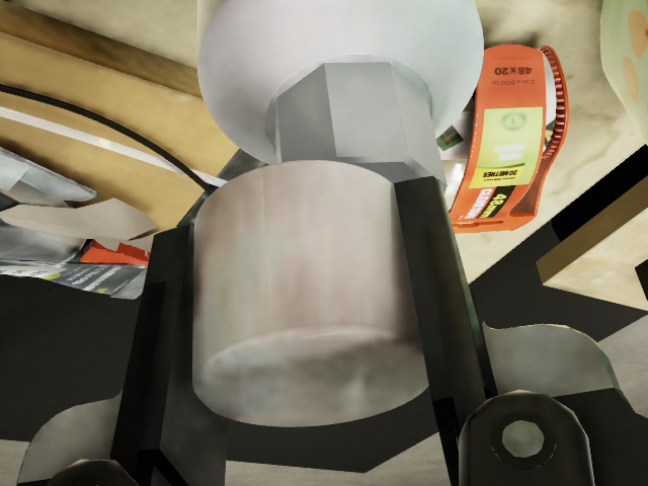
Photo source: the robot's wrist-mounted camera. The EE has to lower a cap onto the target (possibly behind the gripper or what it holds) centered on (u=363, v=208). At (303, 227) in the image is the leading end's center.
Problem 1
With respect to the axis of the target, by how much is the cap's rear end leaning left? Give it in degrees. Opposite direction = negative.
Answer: 1
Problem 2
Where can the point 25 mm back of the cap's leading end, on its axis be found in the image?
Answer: (316, 383)
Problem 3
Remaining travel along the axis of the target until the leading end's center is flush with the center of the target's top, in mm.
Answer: 4.1 mm
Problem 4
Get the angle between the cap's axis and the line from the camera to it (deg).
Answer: 56°
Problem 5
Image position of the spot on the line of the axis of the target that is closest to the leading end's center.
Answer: (366, 229)
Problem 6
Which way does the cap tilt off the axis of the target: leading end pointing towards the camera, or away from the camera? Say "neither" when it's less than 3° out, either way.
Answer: neither
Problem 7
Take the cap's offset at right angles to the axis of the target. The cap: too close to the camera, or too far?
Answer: Too close
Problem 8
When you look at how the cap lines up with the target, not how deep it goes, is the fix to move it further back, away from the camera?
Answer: Yes
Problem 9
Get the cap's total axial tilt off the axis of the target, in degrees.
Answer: 1°
